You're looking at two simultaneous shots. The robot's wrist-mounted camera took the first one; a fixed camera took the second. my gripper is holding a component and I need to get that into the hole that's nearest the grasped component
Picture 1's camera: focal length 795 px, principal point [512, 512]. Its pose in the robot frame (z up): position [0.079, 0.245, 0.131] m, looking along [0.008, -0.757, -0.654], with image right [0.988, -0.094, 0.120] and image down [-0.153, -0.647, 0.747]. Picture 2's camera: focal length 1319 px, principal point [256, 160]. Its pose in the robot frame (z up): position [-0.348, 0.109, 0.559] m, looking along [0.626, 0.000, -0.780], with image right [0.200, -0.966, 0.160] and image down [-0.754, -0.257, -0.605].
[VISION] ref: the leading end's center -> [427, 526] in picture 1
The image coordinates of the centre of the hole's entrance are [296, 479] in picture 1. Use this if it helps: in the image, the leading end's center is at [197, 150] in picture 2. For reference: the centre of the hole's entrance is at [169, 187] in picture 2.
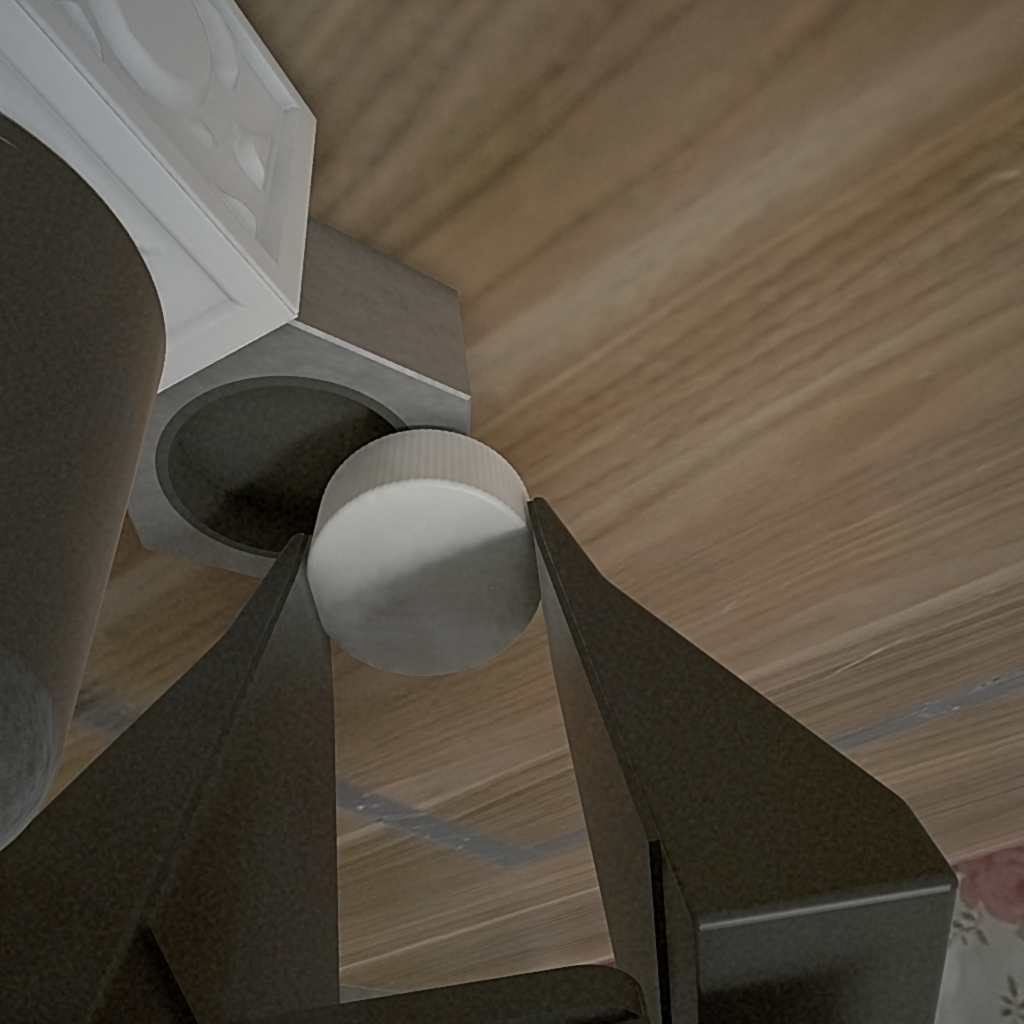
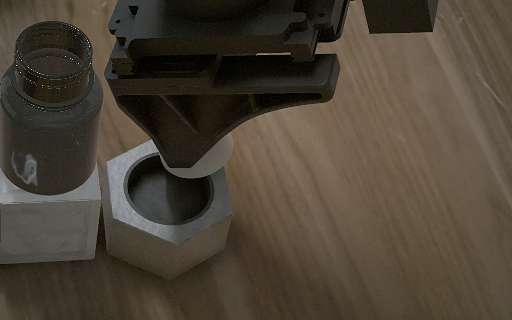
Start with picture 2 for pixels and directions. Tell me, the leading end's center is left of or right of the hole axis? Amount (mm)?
right, 10.2 mm
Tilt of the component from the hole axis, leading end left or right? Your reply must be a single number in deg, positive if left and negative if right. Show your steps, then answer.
Leading end at [197, 150]
10 mm back along its center line: [193, 137]
If it were straight, that would be at [199, 138]
The difference has a component of 6.6 px left
At about 2.01 px/mm, that's 6.6 / 2.01 = 3.3 mm
Its rear end leans asin(3.3 / 10) = 19° that way, so its leading end points right
Answer: -19
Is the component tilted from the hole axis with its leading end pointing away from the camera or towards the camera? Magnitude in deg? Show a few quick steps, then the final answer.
Leading end at [197, 150]
10 mm back along its center line: [193, 137]
If it were straight, that would be at [199, 138]
The difference has a component of 0.5 px away from the camera
At about 1.56 px/mm, that's 0.5 / 1.56 = 0.3 mm
Its rear end leans asin(0.3 / 10) = 2° that way, so its leading end points towards the camera
Answer: towards, 2 deg
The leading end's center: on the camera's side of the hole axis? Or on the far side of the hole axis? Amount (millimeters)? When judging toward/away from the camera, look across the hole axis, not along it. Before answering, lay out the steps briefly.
Picture 2: leading end at [197, 150], hole at [169, 187]
Picture 1: leading end at [427, 526], hole at [296, 479]
Let g be the gap along the axis, d the offset away from picture 2's camera, and s the offset to the right in picture 2
s ≈ 10.2 mm
In picture 2 it looks 21.0 mm out along the axis: 0.6 g + 0.8 d - 0.01 s = 21.0
In picture 1 it looks 6.3 mm out along the axis: 0.72 g - 0.29 d + 0.63 s = 6.3
Solving: g = 8.0 mm, d = 20.4 mm
Answer: far side, 20.4 mm
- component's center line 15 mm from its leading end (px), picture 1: [426, 574]
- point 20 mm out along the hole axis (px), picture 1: [289, 570]
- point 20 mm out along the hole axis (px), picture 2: [173, 163]
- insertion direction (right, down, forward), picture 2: [-0.16, 0.61, 0.78]
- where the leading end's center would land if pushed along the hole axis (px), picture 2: [195, 160]
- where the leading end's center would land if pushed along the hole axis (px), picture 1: [425, 492]
